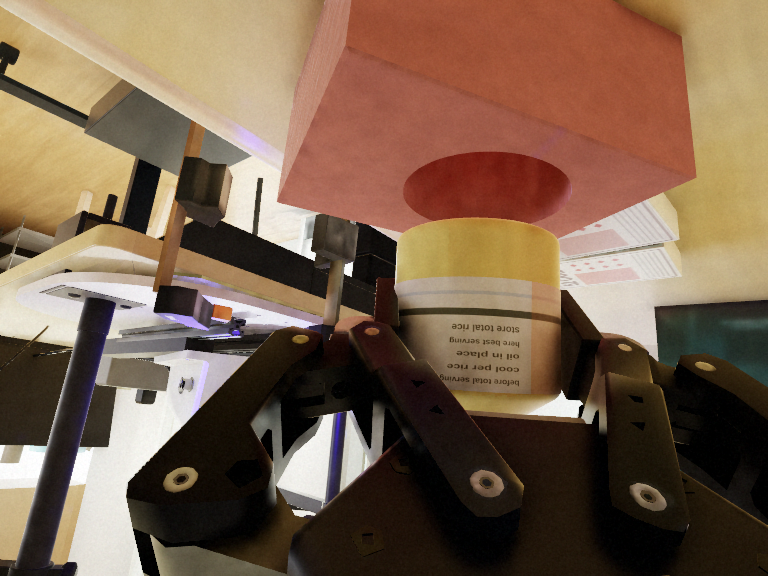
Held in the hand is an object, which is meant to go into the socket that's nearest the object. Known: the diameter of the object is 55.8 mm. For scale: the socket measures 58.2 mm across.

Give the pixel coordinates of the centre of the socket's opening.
(484, 196)

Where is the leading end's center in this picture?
(476, 238)

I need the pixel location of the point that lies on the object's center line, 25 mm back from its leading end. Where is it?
(474, 309)

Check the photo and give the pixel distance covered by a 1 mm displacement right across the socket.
2.9

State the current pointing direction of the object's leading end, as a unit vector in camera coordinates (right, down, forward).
[0.06, -0.99, 0.15]

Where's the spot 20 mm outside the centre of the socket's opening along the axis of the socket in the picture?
(482, 249)

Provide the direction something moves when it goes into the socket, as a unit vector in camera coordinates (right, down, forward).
[0.09, -0.96, 0.27]

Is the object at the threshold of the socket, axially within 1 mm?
no

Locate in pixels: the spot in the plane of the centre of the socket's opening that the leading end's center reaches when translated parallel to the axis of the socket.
(477, 198)

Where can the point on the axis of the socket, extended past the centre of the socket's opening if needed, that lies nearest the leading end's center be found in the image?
(483, 237)

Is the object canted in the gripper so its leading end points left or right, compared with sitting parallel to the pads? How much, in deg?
1° left

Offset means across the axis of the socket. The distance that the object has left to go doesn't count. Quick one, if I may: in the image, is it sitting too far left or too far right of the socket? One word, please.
left

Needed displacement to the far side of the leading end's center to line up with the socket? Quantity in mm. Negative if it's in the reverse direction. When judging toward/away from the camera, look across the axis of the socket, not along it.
-0.9

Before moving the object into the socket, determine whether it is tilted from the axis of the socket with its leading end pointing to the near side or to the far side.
near side

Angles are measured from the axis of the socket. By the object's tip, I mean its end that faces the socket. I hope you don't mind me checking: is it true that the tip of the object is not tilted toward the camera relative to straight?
No
